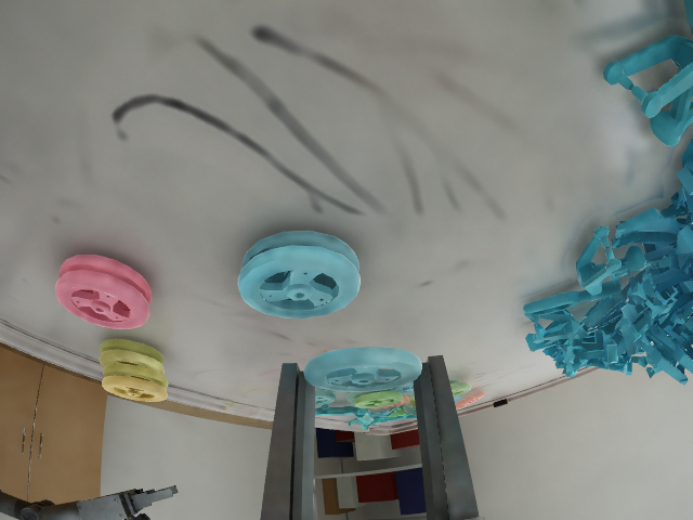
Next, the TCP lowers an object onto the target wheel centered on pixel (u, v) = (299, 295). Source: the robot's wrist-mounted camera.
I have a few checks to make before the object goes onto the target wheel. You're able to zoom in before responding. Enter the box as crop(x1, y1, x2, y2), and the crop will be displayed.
crop(150, 130, 520, 500)
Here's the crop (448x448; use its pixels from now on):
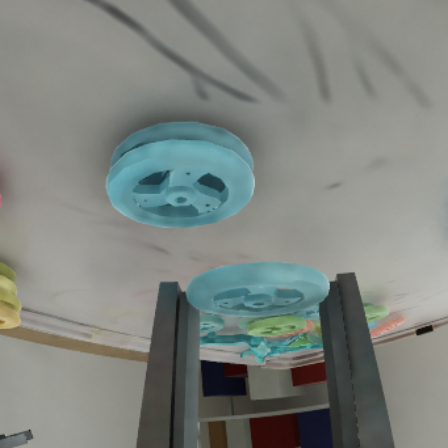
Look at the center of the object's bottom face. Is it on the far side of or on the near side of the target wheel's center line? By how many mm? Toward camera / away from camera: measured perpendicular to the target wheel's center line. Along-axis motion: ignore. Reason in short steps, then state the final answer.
Leading end at (257, 282), target wheel at (180, 199)
Gap along the axis ≈ 14.4 mm
Pushed straight on, it lands at (250, 223)
Its miss has a component of 28.7 px to the far side
Scale that way ≈ 2.12 px/mm
Offset = 28.7 / 2.12 = 13.5 mm
Answer: 13.5 mm to the far side
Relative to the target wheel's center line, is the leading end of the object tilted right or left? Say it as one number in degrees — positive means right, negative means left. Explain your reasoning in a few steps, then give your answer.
Leading end at (257, 282)
10 mm back along its center line: (259, 326)
If it were straight, that would be at (262, 326)
The difference has a component of 3.2 px left
At about 4.81 px/mm, that's 3.2 / 4.81 = 0.7 mm
Its rear end leans asin(0.7 / 10) = 4° that way, so its leading end points right
Answer: 4
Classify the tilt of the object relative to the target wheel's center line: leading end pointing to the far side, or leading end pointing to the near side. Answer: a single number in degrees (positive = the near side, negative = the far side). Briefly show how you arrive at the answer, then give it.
Leading end at (257, 282)
10 mm back along its center line: (259, 326)
If it were straight, that would be at (262, 326)
The difference has a component of 0.1 px to the far side
At about 1.03 px/mm, that's 0.1 / 1.03 = 0.1 mm
Its rear end leans asin(0.1 / 10) = 1° that way, so its leading end points to the near side
Answer: 1
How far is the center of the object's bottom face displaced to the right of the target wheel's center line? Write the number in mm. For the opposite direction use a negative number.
14.6
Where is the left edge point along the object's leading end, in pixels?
(187, 283)
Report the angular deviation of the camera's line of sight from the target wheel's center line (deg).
61
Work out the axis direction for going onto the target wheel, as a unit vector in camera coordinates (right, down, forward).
[-0.09, -0.82, 0.57]
